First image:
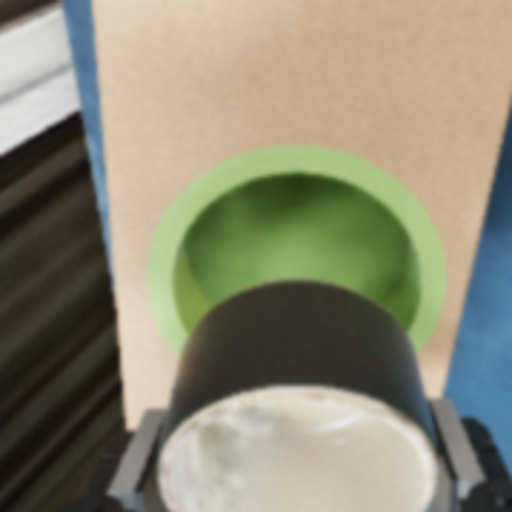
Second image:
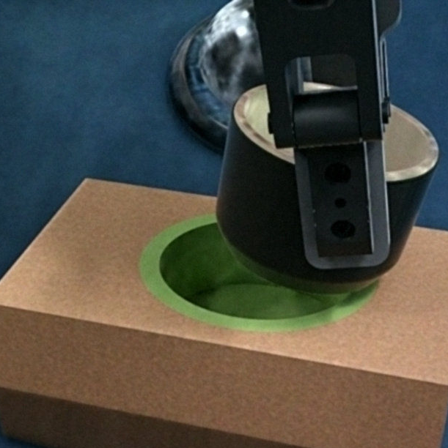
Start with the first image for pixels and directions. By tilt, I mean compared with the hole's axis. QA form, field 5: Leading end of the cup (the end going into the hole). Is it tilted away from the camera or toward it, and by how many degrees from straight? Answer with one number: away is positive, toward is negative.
-9°
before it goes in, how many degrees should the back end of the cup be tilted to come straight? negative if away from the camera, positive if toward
+9°
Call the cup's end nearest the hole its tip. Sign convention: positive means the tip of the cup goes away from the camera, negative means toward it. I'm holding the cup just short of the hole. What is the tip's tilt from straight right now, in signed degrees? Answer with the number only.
-9
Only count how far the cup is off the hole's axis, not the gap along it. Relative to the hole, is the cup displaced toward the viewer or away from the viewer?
Away from the viewer
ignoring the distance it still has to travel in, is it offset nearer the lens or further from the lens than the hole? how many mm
further from the lens, 13 mm
